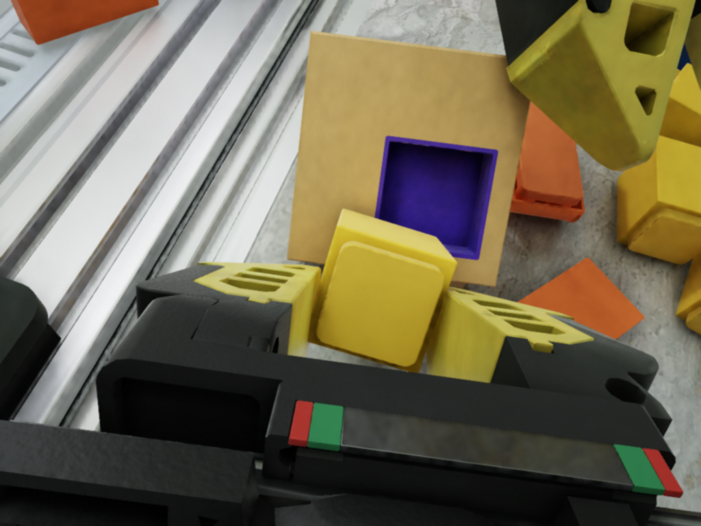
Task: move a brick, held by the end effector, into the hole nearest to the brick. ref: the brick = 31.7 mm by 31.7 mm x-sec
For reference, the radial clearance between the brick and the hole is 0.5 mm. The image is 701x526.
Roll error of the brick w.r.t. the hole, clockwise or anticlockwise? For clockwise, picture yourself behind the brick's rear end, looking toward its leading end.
clockwise

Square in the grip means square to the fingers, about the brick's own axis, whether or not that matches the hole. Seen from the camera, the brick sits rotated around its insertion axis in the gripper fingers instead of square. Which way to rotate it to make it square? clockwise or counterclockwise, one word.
counterclockwise

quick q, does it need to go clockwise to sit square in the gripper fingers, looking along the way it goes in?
no

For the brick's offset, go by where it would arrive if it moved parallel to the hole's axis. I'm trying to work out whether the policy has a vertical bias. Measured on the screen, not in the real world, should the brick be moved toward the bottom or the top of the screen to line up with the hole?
Top
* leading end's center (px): (375, 269)
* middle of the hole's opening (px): (433, 199)
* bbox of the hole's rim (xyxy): [375, 140, 493, 255]
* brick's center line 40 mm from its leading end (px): (378, 303)
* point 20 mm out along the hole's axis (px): (440, 205)

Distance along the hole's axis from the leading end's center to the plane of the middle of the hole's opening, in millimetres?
Can't tell exactly when looking along the axis: probably 0 to 17 mm. A side view would settle it.
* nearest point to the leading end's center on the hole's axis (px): (434, 199)
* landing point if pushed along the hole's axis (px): (375, 267)
